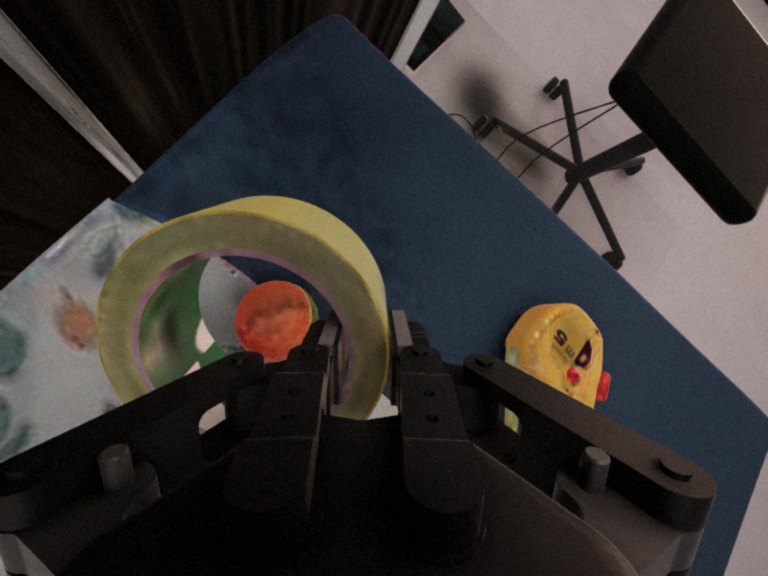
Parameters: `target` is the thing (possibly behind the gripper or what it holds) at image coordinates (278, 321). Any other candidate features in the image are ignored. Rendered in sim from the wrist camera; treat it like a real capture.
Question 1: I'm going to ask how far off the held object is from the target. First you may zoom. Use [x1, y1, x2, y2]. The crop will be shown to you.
[20, 110, 410, 500]
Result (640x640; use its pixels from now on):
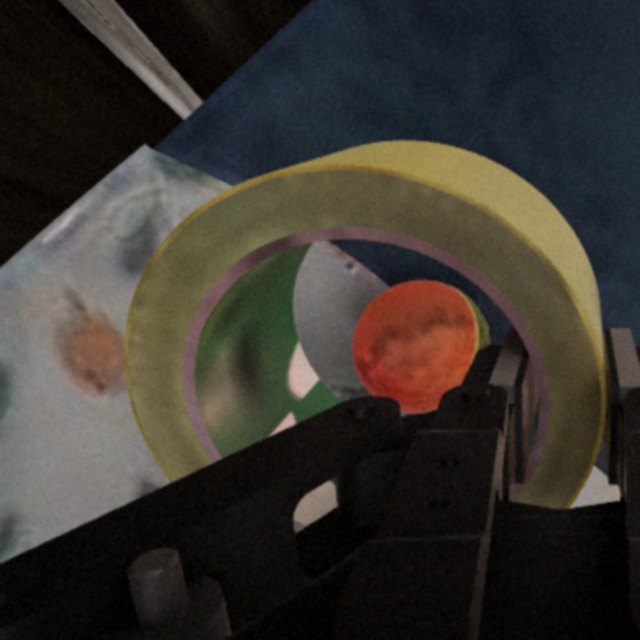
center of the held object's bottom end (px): (423, 322)
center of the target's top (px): (423, 346)
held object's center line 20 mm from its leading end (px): (404, 351)
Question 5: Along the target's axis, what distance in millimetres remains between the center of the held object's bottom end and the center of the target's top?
Can't tell exactly from nearly end-on: roughly 16 to 39 mm. A look from the side would settle it.
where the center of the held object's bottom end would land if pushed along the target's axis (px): (421, 325)
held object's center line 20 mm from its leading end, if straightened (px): (424, 320)
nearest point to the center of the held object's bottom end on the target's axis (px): (425, 347)
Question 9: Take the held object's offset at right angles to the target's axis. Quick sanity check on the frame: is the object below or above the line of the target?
Above
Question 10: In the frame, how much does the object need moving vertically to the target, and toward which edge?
7.0 mm, toward the bottom edge
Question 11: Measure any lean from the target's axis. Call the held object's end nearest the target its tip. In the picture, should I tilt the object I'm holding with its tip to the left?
Yes
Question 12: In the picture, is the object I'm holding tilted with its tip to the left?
No
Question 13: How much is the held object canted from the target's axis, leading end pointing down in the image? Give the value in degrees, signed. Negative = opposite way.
-24
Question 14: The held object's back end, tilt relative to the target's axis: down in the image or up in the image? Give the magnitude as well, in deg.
24° down
